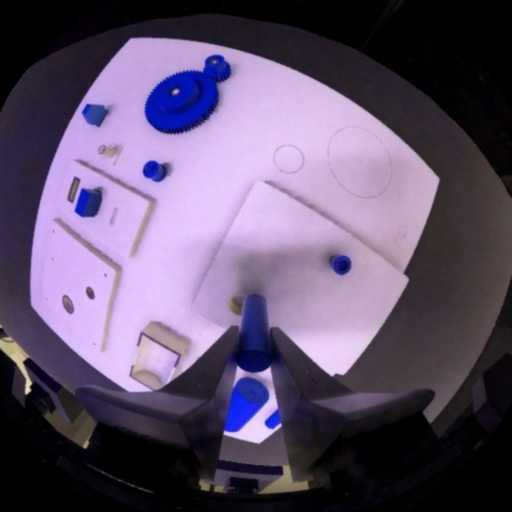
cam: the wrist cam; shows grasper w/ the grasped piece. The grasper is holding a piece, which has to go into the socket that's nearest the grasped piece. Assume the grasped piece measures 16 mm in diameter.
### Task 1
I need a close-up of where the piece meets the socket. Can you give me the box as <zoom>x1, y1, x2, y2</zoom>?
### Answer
<zoom>200, 250, 330, 380</zoom>
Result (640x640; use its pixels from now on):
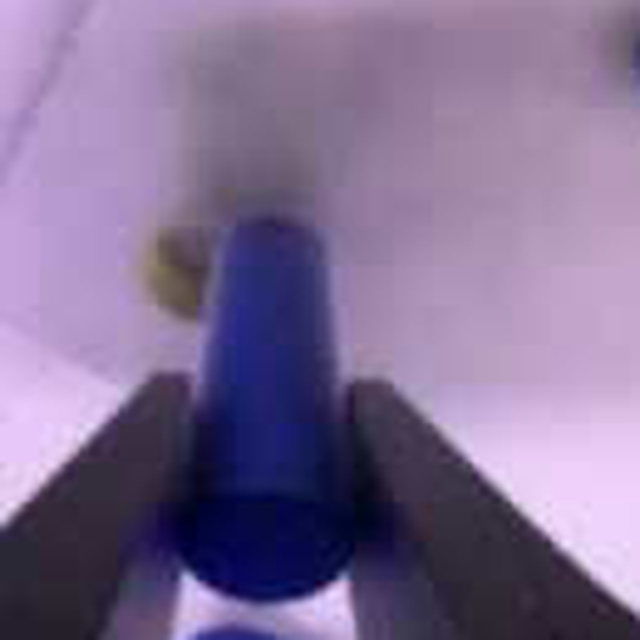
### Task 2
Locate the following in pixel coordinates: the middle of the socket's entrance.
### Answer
(202, 270)
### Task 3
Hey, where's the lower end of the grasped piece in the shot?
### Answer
(272, 268)
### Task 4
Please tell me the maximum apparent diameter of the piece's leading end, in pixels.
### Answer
121
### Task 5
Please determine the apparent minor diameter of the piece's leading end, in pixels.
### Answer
100
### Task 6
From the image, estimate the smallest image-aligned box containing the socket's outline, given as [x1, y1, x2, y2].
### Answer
[143, 215, 260, 322]
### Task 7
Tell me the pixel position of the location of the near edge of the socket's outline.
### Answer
(205, 215)
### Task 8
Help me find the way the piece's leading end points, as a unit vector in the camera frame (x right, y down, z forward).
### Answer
[0.01, -0.33, 0.94]
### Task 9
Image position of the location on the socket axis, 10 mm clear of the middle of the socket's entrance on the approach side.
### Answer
(197, 299)
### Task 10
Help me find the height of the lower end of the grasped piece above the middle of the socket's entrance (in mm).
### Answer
10.5
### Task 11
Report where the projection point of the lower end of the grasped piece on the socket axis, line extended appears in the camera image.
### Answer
(197, 300)
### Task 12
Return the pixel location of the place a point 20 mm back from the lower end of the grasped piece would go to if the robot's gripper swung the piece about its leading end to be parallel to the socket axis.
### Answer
(273, 336)
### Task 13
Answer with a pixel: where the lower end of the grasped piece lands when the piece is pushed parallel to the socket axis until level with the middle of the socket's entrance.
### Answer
(272, 239)
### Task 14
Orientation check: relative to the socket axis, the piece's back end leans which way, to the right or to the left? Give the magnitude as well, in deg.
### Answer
0 degrees
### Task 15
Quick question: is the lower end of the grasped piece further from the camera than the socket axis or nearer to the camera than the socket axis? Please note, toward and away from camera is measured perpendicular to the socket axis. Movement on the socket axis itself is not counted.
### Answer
nearer
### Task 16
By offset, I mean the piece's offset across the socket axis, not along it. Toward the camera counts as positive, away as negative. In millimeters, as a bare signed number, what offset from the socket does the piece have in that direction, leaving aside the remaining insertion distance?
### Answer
5.7
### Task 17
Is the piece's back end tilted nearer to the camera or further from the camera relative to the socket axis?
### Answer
further
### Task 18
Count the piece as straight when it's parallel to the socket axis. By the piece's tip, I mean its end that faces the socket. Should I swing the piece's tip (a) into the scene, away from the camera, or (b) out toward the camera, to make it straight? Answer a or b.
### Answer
a
